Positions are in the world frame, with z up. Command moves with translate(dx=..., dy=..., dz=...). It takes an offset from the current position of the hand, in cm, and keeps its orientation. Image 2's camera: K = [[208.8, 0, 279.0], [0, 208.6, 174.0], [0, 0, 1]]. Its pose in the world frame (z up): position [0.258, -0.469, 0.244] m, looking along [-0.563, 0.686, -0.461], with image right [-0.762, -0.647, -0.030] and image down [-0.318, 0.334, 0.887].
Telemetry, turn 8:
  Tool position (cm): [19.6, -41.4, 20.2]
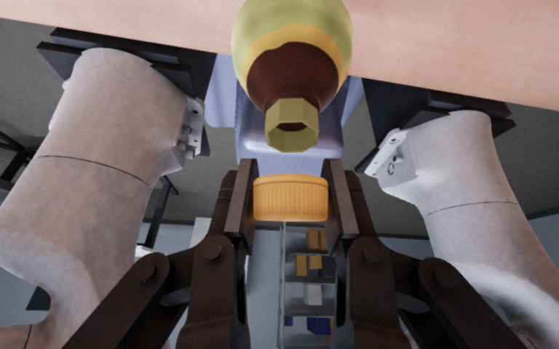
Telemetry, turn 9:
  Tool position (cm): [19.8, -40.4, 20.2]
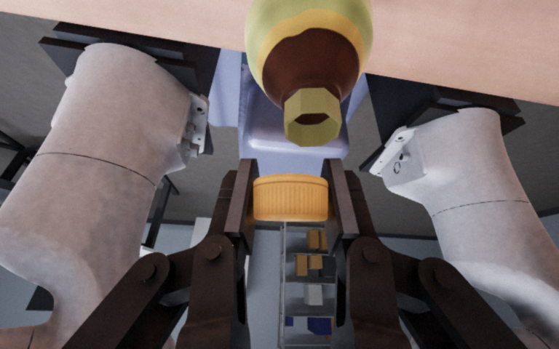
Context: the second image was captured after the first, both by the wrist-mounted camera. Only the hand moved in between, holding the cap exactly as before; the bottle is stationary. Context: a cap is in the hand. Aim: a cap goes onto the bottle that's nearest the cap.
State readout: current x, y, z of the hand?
[19.8, -40.4, 20.2]
